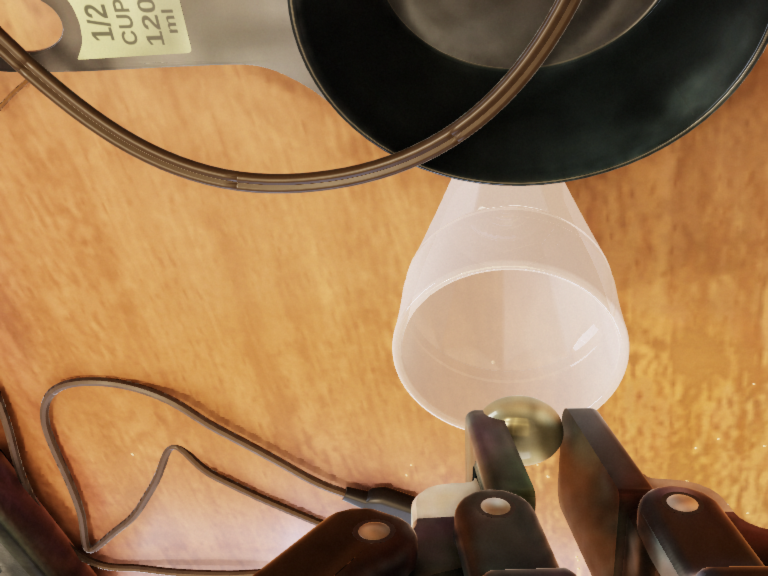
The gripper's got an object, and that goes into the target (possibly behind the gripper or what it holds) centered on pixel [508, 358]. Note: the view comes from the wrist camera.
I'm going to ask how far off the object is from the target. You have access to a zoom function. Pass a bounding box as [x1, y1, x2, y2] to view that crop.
[250, 90, 710, 550]
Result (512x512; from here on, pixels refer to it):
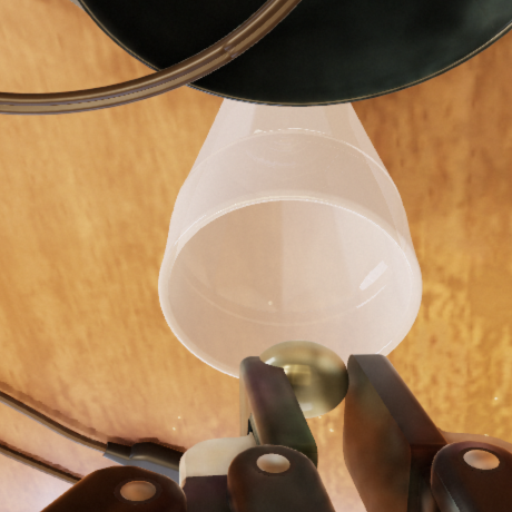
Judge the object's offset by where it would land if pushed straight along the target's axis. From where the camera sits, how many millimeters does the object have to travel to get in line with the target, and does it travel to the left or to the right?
1.9 mm, to the left
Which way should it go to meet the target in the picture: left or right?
Left
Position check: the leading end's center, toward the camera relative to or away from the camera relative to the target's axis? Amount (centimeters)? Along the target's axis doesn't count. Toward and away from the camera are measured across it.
Away, 0.06 cm
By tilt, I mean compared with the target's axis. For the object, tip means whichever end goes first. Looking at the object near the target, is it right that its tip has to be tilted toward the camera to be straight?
No
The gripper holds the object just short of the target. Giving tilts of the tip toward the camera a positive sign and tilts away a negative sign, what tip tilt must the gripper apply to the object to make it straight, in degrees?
-4°
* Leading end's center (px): (299, 364)
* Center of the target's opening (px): (288, 298)
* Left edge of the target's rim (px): (168, 299)
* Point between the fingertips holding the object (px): (310, 403)
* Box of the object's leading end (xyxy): [254, 334, 345, 393]
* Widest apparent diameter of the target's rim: 244 px
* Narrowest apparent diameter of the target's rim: 178 px
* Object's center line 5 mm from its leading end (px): (299, 386)
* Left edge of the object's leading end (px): (254, 363)
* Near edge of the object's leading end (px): (299, 334)
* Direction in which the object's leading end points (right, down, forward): [0.13, -0.66, 0.74]
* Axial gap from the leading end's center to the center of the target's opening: 1.70 cm
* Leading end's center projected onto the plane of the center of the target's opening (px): (298, 300)
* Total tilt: 4°
